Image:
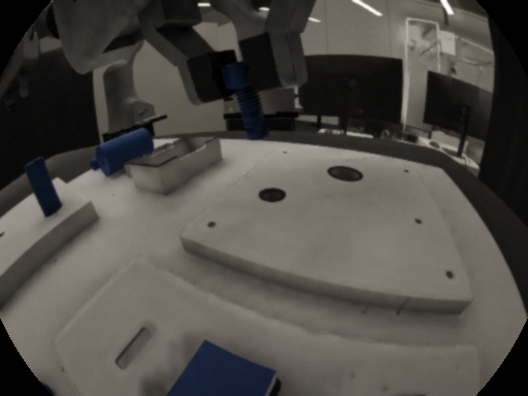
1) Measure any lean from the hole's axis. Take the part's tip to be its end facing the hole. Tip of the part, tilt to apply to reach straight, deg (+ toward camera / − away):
5°

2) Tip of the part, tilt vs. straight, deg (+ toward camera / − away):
-5°

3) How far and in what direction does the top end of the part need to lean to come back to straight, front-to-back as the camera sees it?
5° away from the camera

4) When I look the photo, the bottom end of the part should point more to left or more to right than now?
left

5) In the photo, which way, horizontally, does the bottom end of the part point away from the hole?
Right

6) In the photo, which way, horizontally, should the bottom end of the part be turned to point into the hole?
Left

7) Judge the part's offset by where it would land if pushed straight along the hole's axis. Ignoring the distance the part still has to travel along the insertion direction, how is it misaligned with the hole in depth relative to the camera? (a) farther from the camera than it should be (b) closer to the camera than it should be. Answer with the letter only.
b

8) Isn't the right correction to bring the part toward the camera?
No

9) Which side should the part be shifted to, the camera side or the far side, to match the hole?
The far side, 6 mm.

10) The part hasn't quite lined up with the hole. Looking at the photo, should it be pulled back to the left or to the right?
It should be pulled back to the right.

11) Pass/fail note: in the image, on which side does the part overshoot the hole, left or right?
Left

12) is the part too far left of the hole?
yes
